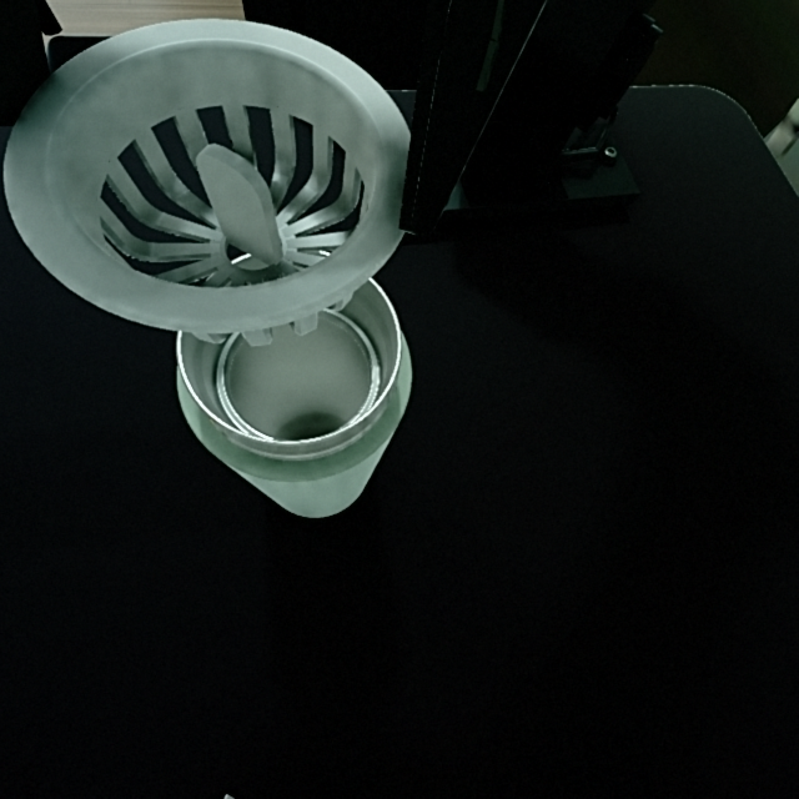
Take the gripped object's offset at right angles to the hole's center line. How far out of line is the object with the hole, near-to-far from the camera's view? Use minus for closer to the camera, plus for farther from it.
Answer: -3.6 mm
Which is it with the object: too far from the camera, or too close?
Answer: Too close to the camera, 3.6 mm.
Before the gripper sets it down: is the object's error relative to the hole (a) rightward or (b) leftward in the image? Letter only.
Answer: b
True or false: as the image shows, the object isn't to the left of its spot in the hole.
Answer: False
